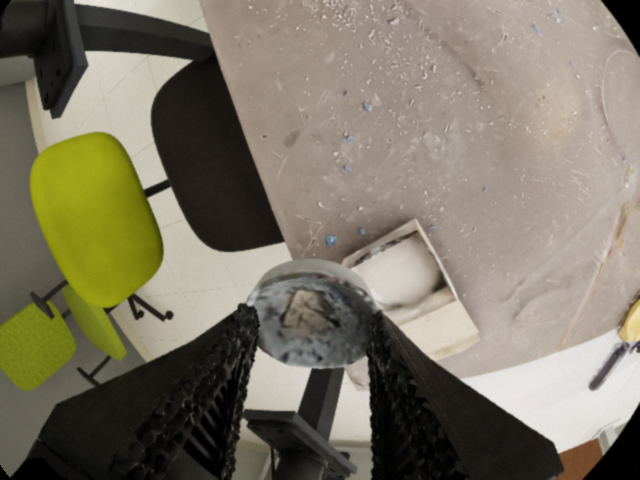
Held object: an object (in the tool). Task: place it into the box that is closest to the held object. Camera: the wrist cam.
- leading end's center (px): (312, 308)
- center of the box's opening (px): (400, 288)
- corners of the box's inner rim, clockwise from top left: (339, 274), (418, 232), (456, 301), (385, 332)
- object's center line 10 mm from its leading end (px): (311, 325)
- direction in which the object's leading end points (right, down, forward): [0.04, -0.44, 0.90]
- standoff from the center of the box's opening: 45.2 mm
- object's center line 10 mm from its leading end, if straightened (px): (306, 324)
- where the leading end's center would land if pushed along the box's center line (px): (333, 255)
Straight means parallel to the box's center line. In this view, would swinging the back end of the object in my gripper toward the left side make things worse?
No
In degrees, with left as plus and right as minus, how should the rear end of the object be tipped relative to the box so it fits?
+11.0°
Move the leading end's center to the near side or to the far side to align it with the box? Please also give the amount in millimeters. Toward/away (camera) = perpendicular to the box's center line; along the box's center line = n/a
16.2 mm to the far side
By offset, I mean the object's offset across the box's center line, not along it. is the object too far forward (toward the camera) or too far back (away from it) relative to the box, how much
too far forward, 16.2 mm
